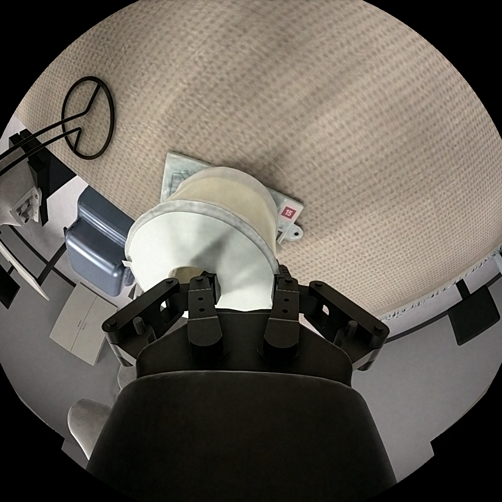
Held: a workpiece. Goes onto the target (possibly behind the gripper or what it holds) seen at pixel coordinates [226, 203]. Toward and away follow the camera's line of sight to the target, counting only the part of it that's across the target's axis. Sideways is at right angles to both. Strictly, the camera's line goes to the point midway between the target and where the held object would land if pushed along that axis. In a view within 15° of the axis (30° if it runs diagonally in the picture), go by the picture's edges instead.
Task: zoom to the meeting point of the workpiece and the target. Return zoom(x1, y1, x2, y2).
zoom(90, 60, 360, 330)
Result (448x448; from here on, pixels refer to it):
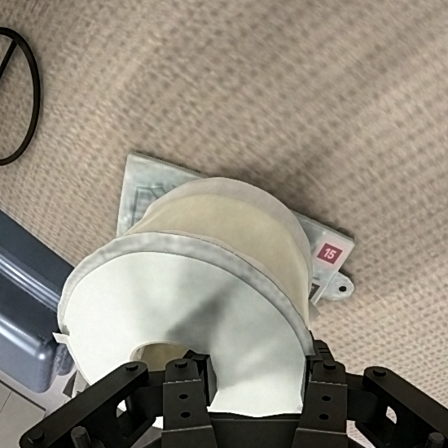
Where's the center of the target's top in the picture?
(225, 237)
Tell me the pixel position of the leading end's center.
(215, 267)
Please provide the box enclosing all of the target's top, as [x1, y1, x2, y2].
[115, 153, 359, 312]
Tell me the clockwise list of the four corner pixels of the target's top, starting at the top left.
(126, 153), (359, 243), (310, 312), (115, 240)
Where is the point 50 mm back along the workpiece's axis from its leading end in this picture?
(194, 309)
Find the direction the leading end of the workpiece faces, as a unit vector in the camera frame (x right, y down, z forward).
[0.11, -0.61, 0.79]
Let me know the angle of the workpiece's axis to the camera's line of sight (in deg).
32 degrees
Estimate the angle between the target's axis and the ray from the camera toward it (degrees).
33 degrees
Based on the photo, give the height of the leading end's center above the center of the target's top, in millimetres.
22.0 mm
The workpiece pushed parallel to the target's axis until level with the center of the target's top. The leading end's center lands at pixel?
(222, 250)
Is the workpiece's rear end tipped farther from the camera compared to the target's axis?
no
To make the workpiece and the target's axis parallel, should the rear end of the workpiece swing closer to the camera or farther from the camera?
farther
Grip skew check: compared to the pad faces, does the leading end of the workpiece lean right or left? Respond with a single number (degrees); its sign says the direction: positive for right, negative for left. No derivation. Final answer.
6
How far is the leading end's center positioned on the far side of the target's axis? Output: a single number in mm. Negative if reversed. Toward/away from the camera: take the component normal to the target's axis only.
12.1
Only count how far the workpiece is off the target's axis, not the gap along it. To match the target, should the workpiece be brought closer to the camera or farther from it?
Closer
